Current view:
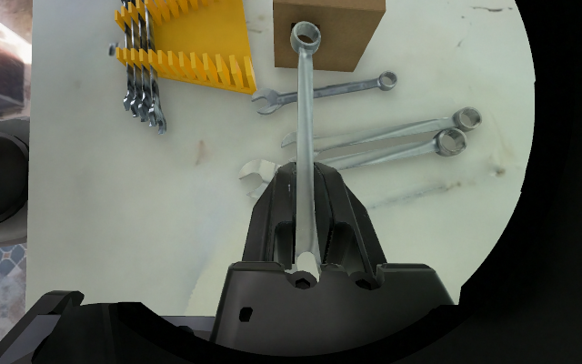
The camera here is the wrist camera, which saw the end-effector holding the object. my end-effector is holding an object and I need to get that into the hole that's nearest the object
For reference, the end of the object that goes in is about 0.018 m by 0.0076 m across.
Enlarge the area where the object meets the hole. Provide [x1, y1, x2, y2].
[230, 0, 410, 180]
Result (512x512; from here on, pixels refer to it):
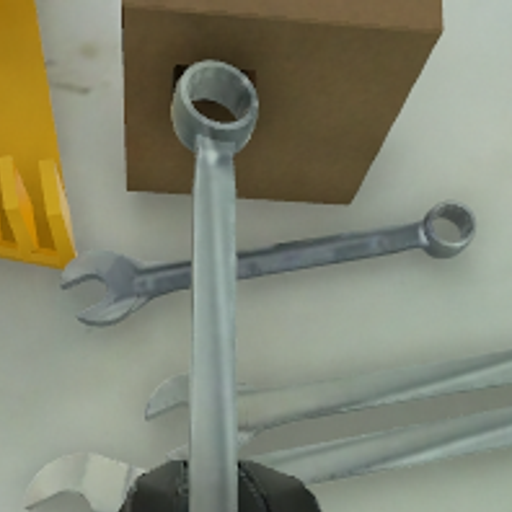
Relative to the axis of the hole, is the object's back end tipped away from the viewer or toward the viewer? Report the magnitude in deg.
Toward, 2°
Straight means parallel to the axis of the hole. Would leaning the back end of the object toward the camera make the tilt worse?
Yes
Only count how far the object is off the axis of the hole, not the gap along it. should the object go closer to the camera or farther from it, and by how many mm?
farther from the camera, 6.2 mm
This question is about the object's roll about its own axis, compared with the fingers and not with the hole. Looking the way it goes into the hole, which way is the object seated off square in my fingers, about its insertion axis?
Clockwise
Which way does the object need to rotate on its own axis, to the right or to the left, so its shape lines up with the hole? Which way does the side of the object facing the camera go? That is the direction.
Left
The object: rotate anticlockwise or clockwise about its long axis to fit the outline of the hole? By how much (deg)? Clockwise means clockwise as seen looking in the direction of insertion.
Anticlockwise, 8°
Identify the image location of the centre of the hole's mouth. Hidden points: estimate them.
[213, 85]
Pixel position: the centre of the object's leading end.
[214, 75]
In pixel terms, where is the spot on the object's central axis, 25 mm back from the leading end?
[213, 176]
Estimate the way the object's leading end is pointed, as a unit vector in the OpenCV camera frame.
[0.02, -0.98, 0.20]
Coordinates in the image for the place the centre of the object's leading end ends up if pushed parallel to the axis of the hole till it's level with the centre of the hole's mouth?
[215, 59]
